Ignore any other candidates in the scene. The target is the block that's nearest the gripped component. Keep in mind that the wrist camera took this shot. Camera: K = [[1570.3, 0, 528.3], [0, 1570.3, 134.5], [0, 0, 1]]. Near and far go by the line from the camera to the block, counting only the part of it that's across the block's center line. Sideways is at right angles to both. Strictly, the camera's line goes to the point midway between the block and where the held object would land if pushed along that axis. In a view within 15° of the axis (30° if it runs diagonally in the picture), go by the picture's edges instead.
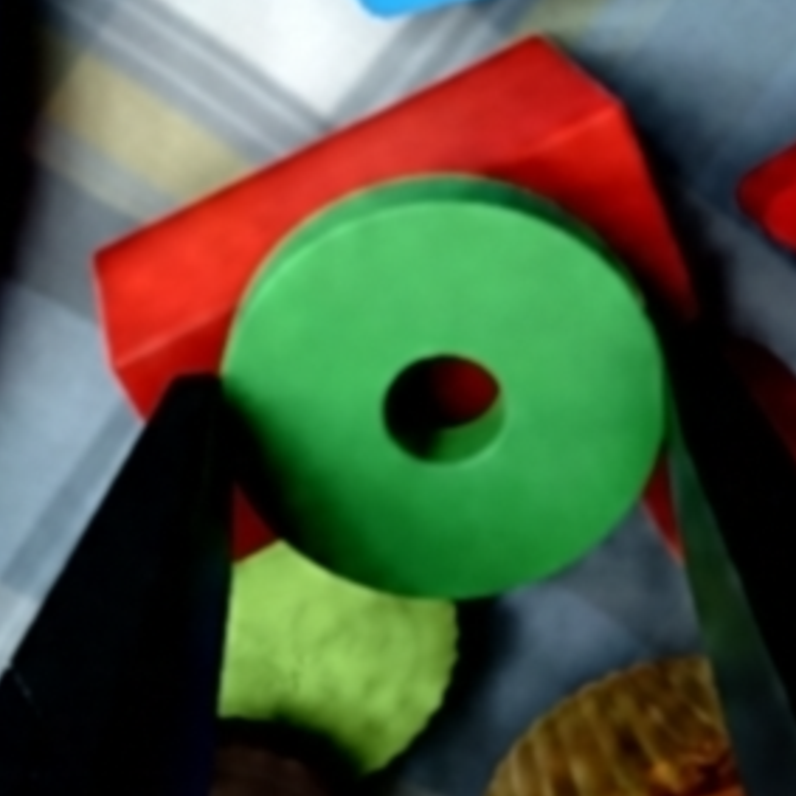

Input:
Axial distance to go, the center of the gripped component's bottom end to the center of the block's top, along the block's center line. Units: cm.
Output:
0.7 cm
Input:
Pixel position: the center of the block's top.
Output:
x=425, y=340
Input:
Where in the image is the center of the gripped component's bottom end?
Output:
x=444, y=374
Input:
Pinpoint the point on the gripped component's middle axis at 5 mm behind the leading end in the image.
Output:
x=444, y=397
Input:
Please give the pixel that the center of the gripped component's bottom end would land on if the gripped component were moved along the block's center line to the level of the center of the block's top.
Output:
x=426, y=342
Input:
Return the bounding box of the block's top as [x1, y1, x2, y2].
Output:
[102, 99, 709, 575]
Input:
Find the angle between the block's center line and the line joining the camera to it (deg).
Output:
31
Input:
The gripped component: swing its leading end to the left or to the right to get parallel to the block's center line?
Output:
left
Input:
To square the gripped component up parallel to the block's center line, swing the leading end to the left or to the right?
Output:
left
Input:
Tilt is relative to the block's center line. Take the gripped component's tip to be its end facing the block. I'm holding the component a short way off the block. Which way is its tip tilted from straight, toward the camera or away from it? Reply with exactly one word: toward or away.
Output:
away
